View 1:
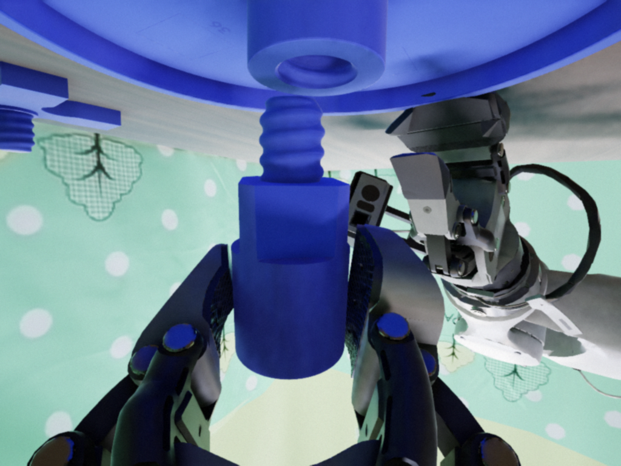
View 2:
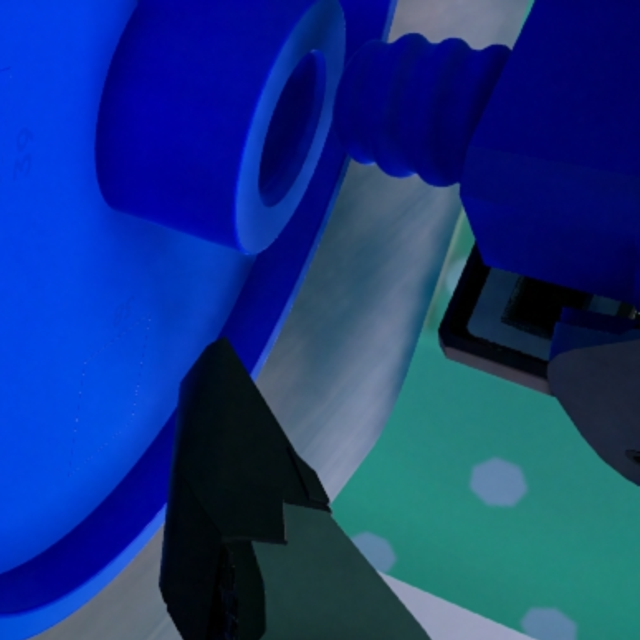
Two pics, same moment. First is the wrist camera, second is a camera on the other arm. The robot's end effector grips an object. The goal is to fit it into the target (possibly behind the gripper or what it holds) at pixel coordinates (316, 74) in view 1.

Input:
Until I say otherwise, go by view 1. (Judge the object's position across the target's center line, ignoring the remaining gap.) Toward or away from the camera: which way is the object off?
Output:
Away from the camera
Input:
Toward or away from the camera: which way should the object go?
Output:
Toward the camera
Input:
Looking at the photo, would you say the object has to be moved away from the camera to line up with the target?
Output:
No
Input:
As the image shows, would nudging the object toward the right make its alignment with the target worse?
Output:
No
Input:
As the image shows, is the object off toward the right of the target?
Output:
No
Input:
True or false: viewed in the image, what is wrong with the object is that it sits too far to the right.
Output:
False
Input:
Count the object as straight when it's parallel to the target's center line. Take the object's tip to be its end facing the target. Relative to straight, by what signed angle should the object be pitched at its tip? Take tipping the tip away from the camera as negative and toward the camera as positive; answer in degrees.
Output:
-9°
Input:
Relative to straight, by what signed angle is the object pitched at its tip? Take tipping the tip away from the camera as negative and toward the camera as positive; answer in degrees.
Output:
+9°
